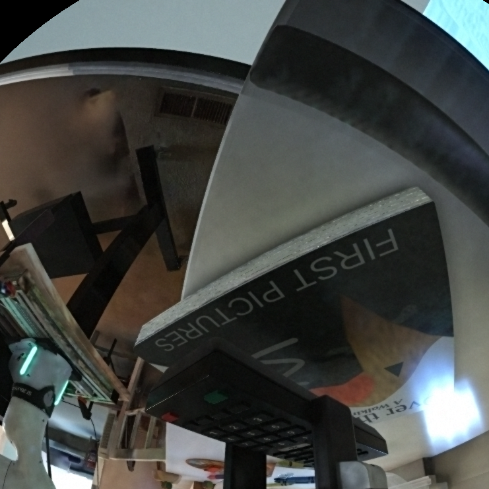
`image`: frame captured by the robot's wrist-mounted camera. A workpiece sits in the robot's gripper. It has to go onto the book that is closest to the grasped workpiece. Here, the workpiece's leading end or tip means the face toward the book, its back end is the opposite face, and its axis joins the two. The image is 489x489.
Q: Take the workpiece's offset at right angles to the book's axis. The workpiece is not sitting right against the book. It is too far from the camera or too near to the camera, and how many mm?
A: Too near to the camera, by 26 mm.

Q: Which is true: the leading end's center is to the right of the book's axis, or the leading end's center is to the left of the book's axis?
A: Left

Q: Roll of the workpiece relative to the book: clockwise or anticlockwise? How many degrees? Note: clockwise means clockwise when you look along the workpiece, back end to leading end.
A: 9.0° anticlockwise

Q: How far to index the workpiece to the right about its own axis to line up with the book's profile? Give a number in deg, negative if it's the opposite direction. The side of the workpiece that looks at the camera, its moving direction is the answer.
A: 9.0

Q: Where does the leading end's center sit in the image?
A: (294, 408)

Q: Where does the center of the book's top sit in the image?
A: (328, 385)

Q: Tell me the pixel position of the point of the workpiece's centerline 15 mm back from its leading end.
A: (295, 437)

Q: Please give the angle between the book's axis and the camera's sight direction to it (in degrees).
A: 61.6

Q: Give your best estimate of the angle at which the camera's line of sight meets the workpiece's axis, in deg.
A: 66.0

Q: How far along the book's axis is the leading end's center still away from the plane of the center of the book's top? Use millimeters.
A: 26 mm

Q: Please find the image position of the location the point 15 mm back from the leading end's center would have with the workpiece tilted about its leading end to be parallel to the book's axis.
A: (294, 437)

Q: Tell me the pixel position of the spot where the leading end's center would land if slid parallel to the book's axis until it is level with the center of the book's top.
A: (293, 364)

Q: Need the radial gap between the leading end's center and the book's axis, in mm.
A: 33
